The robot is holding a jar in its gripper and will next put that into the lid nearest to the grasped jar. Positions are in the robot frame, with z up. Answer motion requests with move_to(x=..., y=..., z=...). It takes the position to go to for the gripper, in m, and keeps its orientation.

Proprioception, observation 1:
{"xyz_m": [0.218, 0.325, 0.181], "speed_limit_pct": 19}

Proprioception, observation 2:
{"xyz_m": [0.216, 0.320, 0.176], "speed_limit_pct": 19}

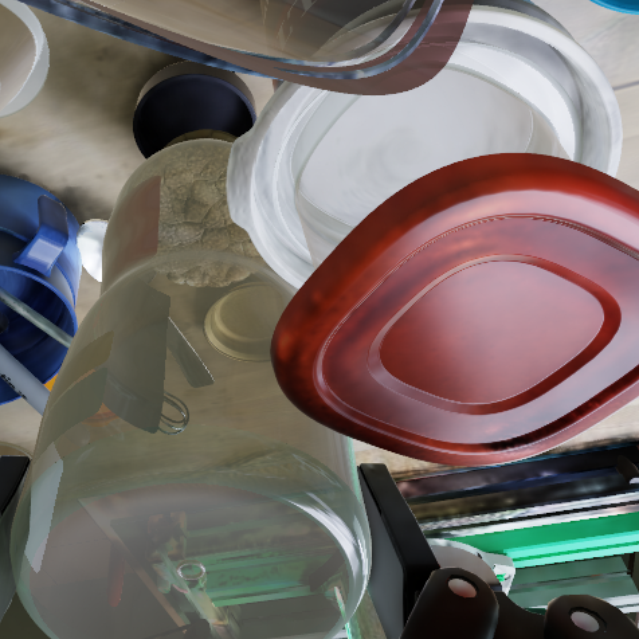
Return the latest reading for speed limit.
19%
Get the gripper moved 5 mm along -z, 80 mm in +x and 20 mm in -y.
move_to(x=0.296, y=0.300, z=0.171)
